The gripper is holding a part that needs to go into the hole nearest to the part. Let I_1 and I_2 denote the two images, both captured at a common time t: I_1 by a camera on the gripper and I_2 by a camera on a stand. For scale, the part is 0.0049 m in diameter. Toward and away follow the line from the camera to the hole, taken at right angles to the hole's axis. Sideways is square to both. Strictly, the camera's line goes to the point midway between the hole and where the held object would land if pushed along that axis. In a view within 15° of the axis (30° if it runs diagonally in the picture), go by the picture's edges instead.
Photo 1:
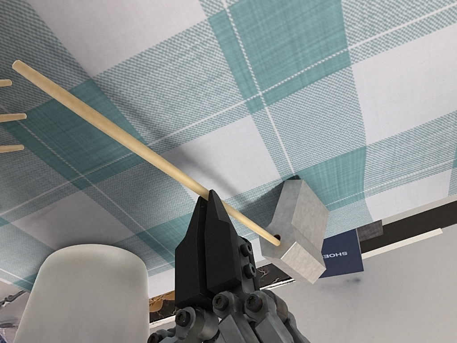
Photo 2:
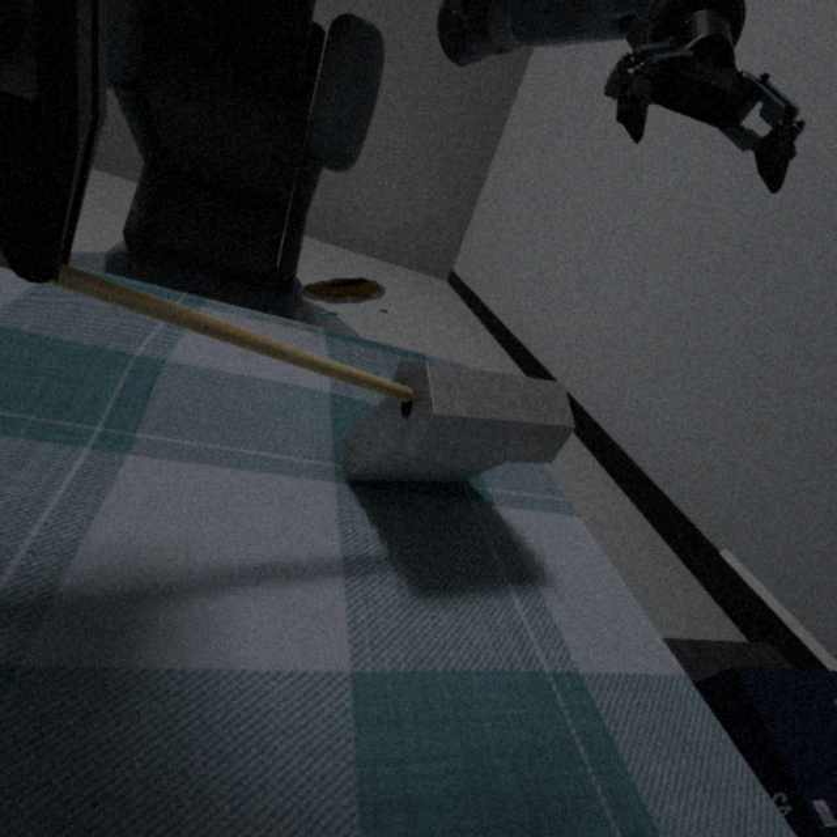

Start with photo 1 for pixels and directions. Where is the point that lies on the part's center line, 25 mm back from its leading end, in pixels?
[264, 234]
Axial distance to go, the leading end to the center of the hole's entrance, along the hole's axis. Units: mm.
0.4 mm
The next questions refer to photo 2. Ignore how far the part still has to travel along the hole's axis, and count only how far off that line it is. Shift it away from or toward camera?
Away
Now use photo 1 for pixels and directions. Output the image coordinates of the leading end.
[277, 243]
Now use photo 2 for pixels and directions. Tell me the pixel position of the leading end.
[409, 395]
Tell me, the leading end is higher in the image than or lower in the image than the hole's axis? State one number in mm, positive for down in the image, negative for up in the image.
-3.7
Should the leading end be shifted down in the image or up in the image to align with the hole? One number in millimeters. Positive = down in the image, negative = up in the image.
3.7
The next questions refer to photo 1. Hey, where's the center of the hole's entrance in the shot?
[276, 238]
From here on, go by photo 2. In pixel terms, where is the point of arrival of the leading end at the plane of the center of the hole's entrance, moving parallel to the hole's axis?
[410, 395]
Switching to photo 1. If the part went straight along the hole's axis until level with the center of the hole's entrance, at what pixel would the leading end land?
[277, 243]
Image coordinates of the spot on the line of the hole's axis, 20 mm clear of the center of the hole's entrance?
[263, 228]
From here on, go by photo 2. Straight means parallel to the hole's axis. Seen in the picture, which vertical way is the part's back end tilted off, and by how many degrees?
Up, 11°
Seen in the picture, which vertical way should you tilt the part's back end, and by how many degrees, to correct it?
Down, 11°
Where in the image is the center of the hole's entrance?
[406, 406]
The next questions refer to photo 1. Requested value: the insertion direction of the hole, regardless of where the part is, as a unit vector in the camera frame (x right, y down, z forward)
[0.58, 0.54, 0.61]
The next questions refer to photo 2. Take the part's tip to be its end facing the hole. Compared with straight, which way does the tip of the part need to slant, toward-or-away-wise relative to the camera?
Toward the camera
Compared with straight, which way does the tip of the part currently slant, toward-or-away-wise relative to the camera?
Away from the camera
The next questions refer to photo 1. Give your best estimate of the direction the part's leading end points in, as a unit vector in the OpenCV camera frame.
[0.50, 0.44, 0.75]
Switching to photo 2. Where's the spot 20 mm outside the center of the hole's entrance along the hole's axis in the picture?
[349, 401]
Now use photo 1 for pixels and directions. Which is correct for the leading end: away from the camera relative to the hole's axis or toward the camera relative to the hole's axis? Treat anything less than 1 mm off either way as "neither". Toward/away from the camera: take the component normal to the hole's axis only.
Toward
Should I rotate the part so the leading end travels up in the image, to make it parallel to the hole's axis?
No
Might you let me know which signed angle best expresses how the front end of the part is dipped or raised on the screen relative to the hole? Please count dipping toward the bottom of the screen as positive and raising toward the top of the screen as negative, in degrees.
-2°
